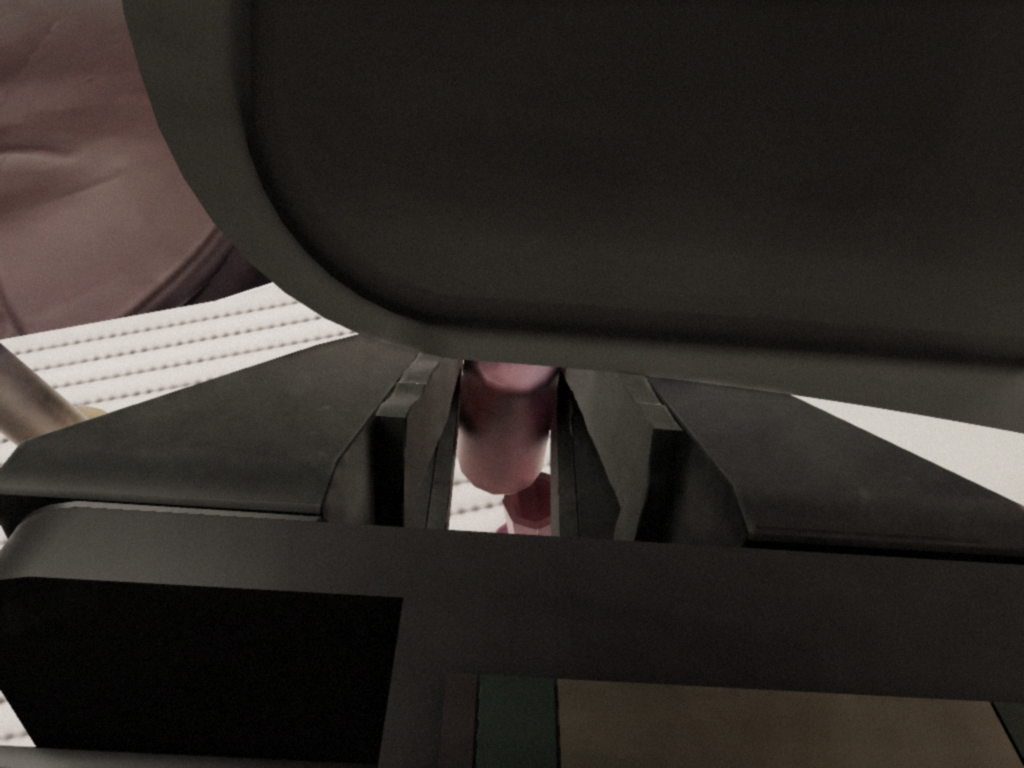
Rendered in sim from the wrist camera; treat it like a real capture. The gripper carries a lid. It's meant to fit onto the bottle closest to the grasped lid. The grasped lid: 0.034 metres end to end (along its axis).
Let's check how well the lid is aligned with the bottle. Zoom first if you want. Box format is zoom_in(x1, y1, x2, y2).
zoom_in(360, 310, 630, 580)
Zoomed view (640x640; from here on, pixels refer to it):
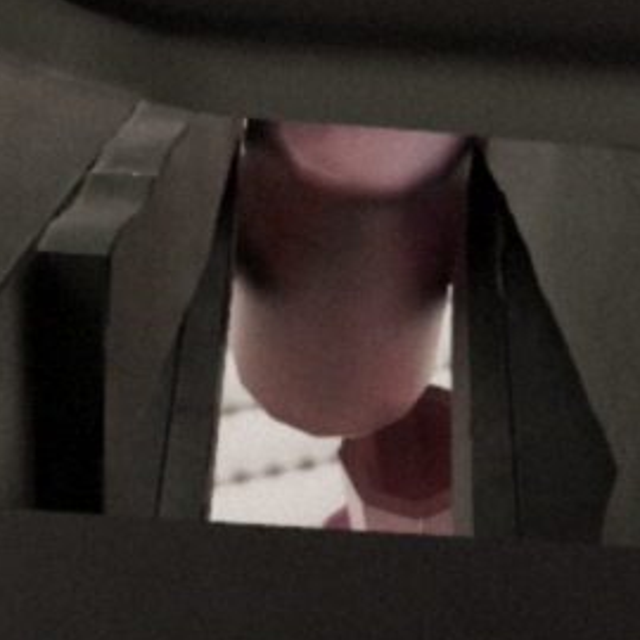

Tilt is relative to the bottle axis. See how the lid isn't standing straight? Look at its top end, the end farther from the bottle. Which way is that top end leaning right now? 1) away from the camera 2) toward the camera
2

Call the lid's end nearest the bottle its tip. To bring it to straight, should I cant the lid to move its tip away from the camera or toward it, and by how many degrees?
Tip toward the camera, 2.5°

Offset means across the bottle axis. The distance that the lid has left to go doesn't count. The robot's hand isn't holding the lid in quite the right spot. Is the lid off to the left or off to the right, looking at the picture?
It's off to the left.

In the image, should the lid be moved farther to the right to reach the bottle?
Yes

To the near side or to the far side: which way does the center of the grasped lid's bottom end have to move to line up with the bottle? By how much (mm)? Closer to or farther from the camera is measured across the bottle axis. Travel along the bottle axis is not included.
4.9 mm to the near side

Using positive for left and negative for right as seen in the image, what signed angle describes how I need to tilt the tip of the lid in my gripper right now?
-8.2°
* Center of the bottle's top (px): (414, 447)
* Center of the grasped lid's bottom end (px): (333, 344)
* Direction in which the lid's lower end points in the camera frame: [-0.07, 0.54, 0.84]
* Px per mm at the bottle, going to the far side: 11.5
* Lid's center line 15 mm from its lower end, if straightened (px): (314, 241)
